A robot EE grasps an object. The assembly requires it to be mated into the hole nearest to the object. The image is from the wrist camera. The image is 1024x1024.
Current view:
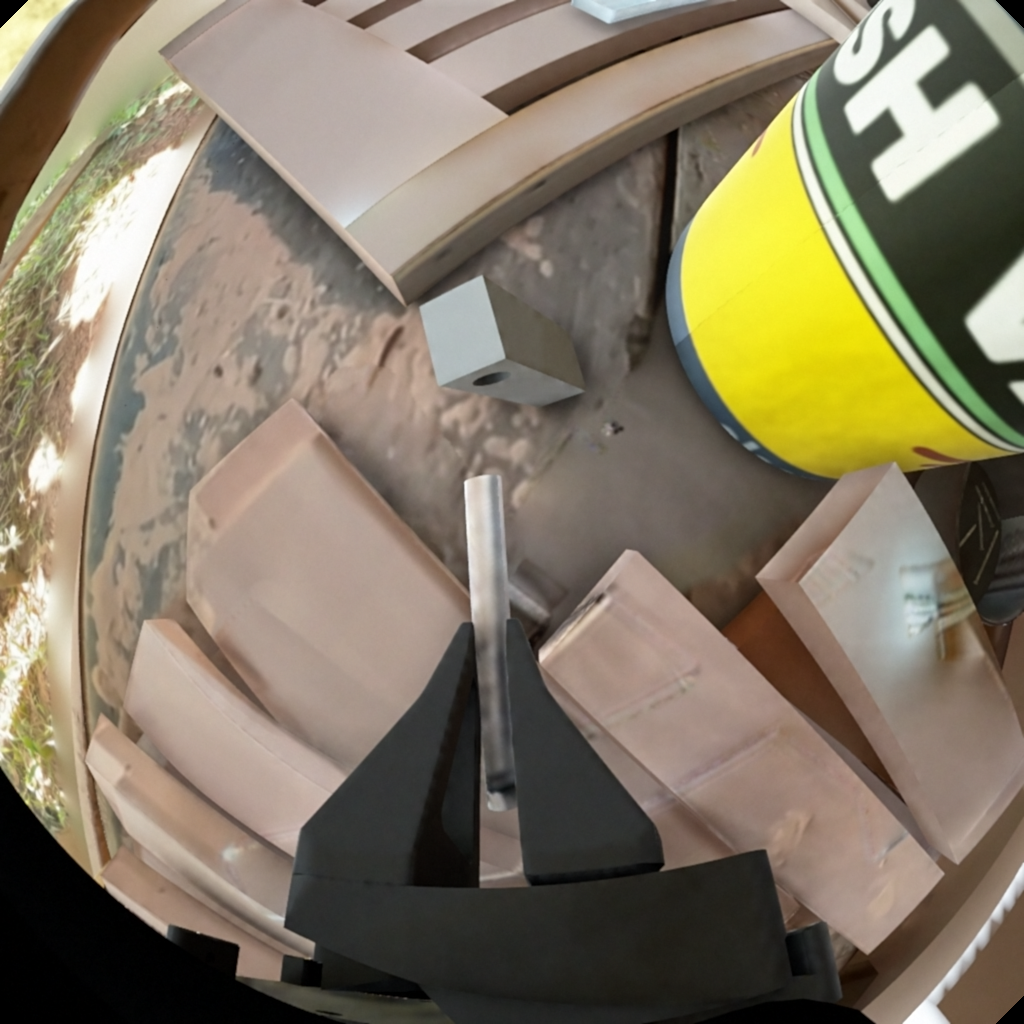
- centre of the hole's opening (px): (491, 378)
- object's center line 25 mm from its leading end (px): (488, 564)
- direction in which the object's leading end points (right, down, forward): [-0.07, -0.98, 0.20]
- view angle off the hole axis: 74°
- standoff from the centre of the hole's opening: 28.5 mm
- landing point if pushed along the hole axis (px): (459, 385)
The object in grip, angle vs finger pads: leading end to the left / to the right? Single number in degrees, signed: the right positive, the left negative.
0
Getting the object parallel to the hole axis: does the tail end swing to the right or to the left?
right
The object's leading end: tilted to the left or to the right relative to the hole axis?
right
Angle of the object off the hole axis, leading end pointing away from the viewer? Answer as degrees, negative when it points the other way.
+12
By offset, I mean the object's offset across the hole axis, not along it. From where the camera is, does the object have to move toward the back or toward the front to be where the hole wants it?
back
